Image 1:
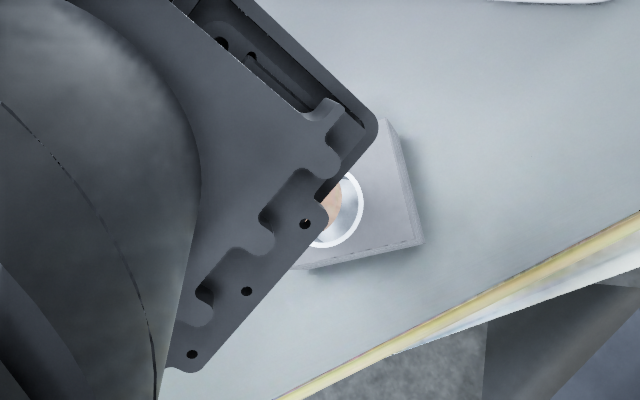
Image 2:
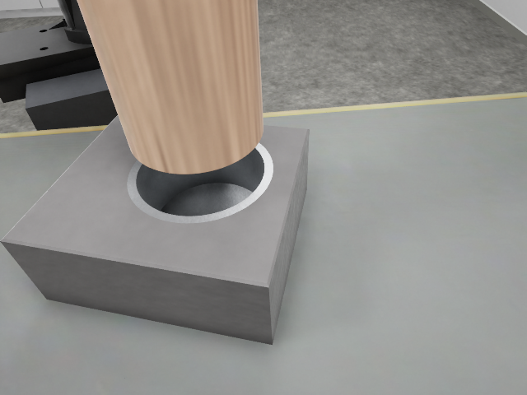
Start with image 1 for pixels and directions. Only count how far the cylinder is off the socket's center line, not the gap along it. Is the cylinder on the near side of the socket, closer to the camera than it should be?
No
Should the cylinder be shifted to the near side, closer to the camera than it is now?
Yes
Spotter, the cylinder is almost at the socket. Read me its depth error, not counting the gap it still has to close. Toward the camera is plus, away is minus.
-3 mm
